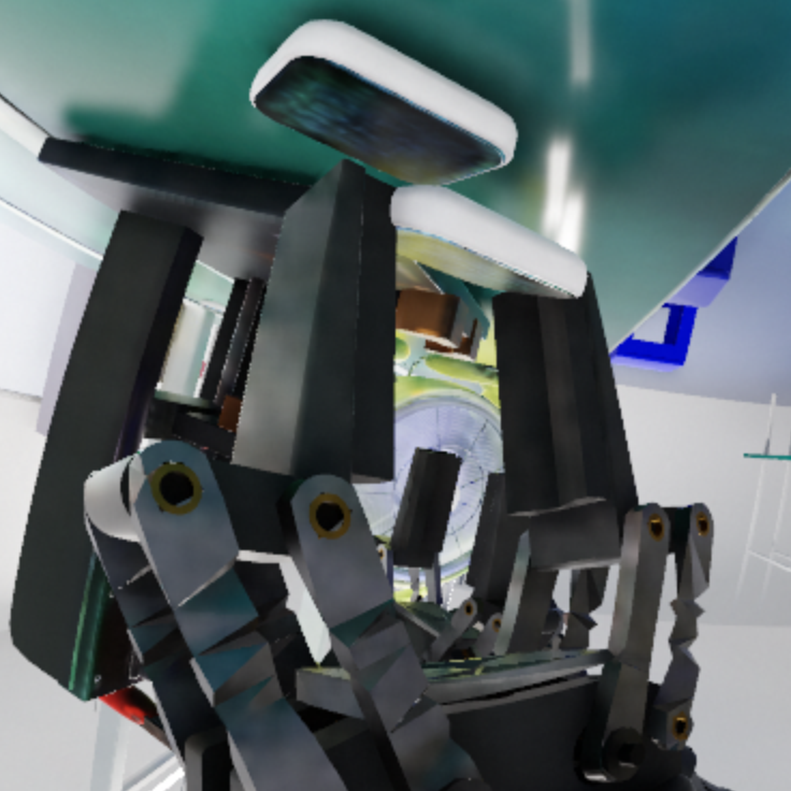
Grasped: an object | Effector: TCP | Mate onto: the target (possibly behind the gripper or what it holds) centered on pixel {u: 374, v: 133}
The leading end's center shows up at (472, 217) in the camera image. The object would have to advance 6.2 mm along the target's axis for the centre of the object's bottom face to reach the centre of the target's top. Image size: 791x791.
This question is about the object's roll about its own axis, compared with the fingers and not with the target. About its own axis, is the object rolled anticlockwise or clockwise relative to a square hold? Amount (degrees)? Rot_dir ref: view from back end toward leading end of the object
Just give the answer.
0°

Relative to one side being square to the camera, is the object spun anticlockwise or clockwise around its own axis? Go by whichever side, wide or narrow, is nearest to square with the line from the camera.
clockwise

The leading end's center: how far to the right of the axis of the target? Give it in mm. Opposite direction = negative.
23.7

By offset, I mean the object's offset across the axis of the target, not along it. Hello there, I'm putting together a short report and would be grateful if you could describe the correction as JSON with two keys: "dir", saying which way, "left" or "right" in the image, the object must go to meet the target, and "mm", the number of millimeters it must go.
{"dir": "left", "mm": 23.7}

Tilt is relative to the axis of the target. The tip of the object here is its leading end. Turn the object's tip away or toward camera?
away

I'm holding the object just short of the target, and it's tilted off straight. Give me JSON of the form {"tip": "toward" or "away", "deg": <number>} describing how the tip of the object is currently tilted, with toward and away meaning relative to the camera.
{"tip": "toward", "deg": 6}

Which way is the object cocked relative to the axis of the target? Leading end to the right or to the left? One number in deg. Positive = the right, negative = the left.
3

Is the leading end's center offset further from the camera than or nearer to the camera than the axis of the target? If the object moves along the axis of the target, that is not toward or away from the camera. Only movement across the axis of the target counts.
further

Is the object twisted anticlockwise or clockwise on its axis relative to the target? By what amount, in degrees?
clockwise, 5°

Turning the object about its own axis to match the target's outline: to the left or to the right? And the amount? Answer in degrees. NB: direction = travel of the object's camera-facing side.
left, 5°
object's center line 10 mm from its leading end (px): (459, 262)
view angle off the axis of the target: 67°
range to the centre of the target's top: 12.3 cm
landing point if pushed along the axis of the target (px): (479, 191)
